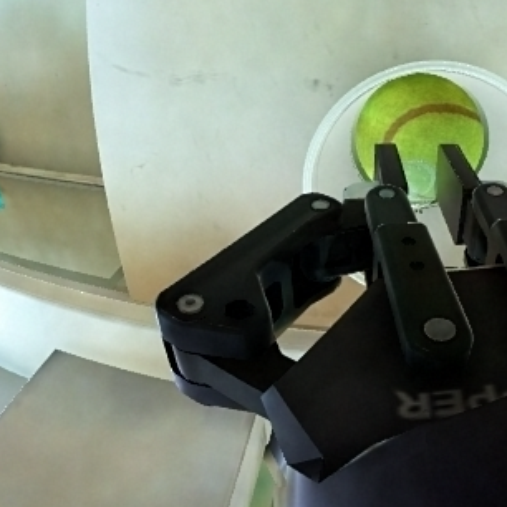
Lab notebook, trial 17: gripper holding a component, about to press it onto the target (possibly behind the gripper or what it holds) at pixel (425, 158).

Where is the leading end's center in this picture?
[412, 180]
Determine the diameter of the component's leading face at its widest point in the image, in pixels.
52
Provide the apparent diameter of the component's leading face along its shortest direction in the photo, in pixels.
45
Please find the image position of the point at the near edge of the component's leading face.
[407, 158]
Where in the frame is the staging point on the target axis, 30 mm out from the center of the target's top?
[432, 185]
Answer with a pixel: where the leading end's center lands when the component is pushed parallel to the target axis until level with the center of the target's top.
[408, 156]
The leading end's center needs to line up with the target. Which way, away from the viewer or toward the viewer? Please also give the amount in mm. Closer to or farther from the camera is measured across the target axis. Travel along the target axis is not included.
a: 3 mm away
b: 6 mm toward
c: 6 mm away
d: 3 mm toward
a
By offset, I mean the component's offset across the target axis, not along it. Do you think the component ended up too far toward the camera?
Yes
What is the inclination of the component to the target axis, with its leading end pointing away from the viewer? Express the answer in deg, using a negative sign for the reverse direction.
-7
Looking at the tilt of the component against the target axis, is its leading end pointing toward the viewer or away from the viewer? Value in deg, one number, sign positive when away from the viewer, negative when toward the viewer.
-7
